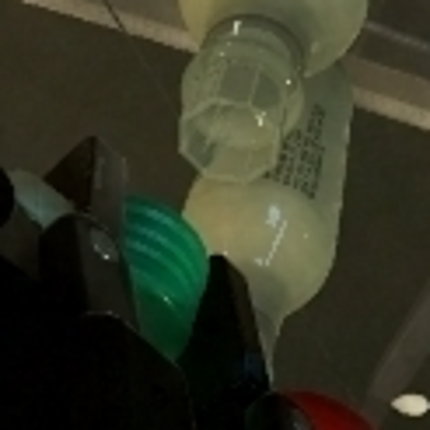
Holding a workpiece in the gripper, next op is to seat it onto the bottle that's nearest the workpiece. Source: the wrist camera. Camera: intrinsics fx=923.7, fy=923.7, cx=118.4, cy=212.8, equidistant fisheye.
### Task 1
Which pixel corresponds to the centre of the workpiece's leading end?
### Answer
(134, 252)

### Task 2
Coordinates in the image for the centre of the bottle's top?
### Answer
(228, 141)

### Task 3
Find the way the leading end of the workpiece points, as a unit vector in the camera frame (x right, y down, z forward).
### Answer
[0.26, -0.62, 0.74]

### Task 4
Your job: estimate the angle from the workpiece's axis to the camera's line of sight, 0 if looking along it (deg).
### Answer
44.2 degrees

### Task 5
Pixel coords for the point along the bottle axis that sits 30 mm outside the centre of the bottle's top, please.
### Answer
(197, 243)

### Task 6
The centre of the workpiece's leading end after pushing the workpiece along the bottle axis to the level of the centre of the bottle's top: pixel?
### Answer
(175, 145)

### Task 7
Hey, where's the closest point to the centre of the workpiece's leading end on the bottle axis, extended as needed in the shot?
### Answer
(195, 250)

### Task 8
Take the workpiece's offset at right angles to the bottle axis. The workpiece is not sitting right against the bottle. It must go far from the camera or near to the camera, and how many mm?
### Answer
Near to the camera, by 4.9 mm.

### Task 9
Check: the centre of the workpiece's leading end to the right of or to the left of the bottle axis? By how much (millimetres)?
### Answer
left, 9.5 mm

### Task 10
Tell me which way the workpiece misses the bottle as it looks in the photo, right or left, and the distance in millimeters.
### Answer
Left, 9.5 millimeters
